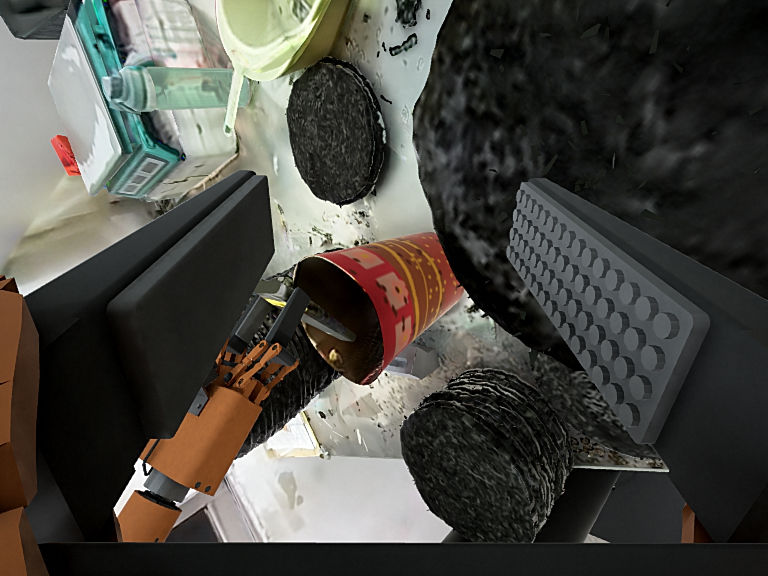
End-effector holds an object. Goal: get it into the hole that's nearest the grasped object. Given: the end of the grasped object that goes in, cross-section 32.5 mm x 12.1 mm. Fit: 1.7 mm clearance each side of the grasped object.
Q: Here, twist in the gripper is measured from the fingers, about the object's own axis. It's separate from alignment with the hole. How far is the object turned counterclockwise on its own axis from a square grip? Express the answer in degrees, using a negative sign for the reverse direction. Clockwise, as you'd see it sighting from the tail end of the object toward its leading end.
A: 1
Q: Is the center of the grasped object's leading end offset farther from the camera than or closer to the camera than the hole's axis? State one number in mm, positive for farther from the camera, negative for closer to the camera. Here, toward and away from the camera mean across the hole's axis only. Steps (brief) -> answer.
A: Leading end at (347, 337), hole at (397, 361)
Gap along the axis ≈ 134.7 mm
Pushed straight in, it lands at (403, 364)
Its miss has a component of 6.5 px closer to the camera
Scale that way ≈ 0.51 px/mm
Offset = 6.5 / 0.51 = 12.7 mm
Answer: -12.7
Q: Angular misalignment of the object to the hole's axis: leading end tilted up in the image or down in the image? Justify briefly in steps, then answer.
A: Leading end at (347, 337)
50 mm back along its center line: (324, 322)
If it were straight, that would be at (321, 324)
The difference has a component of 2.7 px up in the image
At about 0.82 px/mm, that's 2.7 / 0.82 = 3.3 mm
Its tail end leans asin(3.3 / 50) = 4° that way, so its leading end points down in the image
Answer: Down
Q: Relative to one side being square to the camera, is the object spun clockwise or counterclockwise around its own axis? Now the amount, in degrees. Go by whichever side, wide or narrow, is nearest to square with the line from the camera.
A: Counterclockwise, 18 degrees
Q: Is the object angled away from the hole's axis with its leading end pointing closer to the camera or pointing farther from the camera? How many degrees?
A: Farther, 4 degrees
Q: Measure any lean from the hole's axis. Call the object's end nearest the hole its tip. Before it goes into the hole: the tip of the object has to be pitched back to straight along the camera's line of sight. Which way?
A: Toward the lens
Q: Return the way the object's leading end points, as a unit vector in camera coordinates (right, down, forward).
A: [0.50, 0.44, 0.75]
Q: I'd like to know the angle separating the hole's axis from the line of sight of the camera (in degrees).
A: 38 degrees
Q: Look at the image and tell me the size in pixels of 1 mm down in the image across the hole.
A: 0.6
